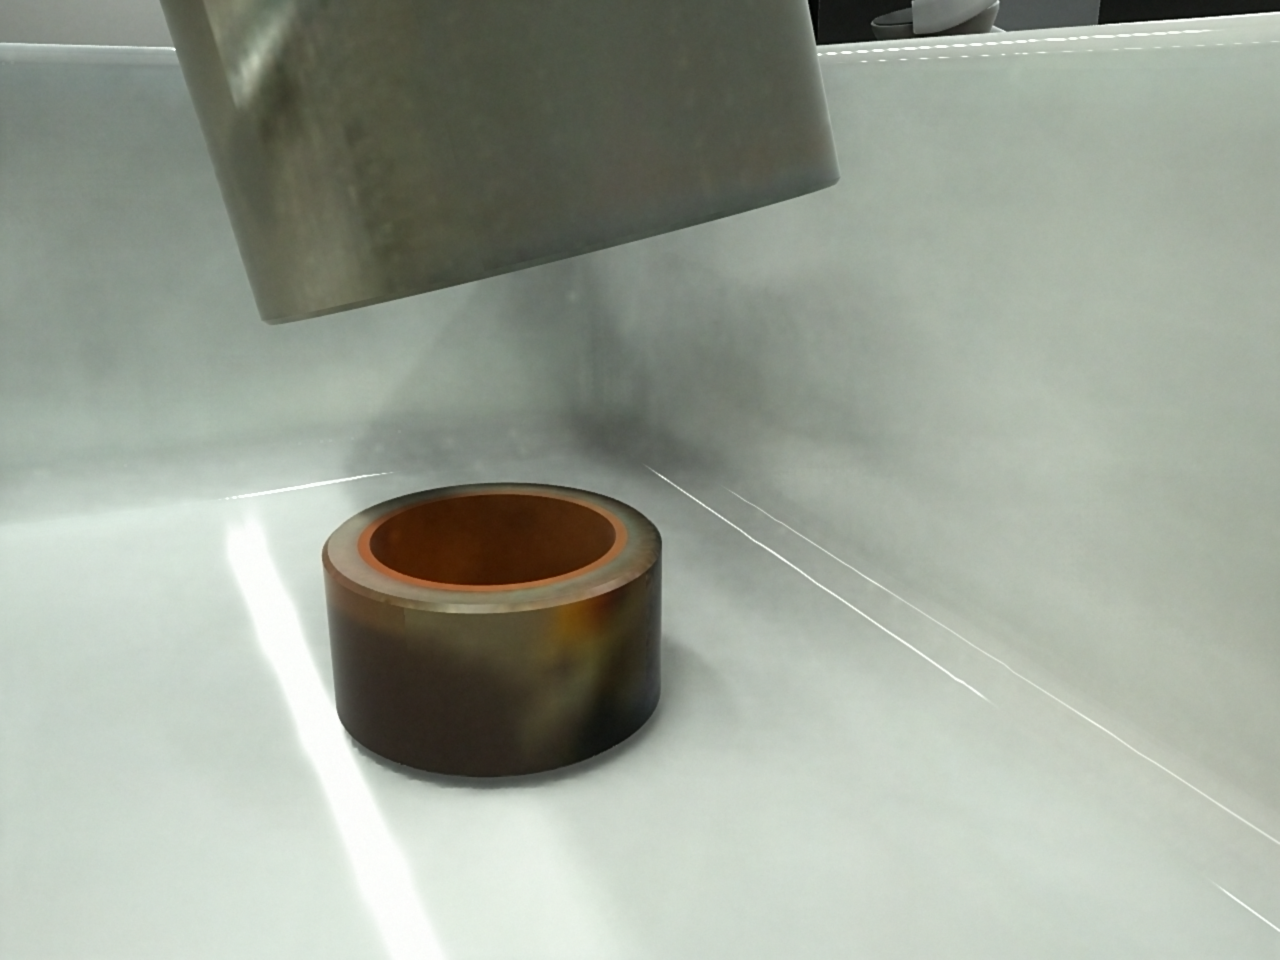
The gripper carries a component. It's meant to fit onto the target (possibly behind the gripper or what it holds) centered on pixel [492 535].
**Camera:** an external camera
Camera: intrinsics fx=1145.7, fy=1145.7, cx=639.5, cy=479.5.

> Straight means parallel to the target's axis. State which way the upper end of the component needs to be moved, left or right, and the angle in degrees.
Right, 13.0 degrees

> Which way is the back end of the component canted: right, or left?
It's canted left.

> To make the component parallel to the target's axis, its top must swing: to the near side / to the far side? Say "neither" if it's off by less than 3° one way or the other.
Near side

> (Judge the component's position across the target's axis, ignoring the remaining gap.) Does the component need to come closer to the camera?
Yes.

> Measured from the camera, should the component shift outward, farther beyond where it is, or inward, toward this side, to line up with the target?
Inward

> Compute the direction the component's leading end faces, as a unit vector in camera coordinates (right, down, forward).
[0.23, 0.94, 0.23]

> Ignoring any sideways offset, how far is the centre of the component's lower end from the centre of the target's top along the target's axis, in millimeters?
37 mm

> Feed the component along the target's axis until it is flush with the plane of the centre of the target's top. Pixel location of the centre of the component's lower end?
[561, 483]
